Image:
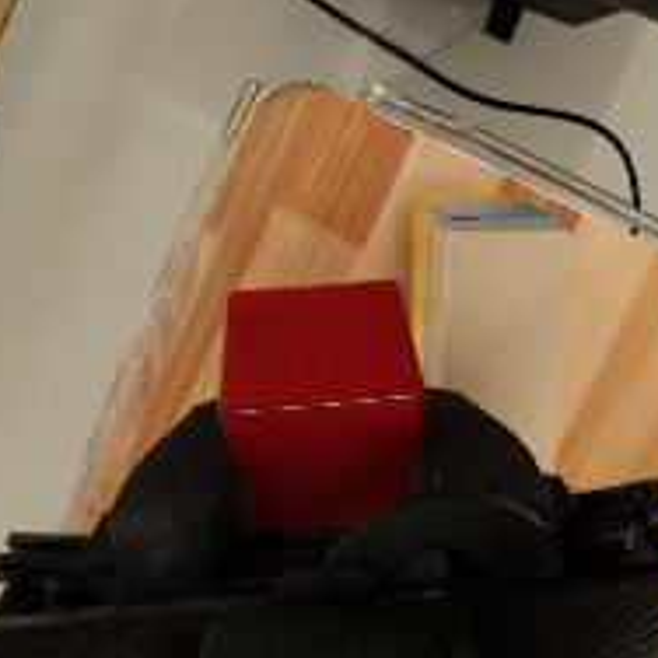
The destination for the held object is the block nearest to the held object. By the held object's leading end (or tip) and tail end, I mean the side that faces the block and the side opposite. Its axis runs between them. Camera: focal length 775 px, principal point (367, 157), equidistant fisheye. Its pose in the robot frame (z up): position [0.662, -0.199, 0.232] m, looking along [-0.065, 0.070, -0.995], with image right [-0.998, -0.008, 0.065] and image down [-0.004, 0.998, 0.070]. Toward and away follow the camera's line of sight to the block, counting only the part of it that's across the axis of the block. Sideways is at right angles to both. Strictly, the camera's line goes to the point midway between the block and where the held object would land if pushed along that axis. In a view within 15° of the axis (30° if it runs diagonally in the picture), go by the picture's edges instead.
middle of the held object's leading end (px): (327, 405)
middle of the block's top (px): (504, 361)
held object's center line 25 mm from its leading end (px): (334, 505)
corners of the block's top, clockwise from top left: (444, 231), (572, 229), (555, 473), (435, 481)
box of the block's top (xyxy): [435, 229, 572, 481]
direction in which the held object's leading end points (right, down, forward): [-0.08, -0.45, 0.89]
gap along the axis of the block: 2.11 cm
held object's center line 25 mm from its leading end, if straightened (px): (329, 461)
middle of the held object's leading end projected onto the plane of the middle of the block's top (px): (326, 369)
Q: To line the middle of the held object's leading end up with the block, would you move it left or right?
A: right
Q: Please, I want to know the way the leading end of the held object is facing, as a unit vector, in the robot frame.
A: [0.03, -0.38, -0.92]
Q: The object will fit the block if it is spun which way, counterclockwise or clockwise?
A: clockwise
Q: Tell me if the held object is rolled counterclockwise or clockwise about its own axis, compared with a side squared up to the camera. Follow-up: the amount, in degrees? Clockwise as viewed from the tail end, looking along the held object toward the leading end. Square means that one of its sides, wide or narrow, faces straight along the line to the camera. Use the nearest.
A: counterclockwise, 2 deg
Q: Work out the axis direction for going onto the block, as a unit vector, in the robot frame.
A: [0.00, 0.00, -1.00]
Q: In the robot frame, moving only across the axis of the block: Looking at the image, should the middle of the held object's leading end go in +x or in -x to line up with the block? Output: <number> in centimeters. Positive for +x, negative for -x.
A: -4.01
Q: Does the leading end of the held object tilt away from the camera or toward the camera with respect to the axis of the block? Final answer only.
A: toward
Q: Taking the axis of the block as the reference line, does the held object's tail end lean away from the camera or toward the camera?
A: away
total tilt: 23 deg
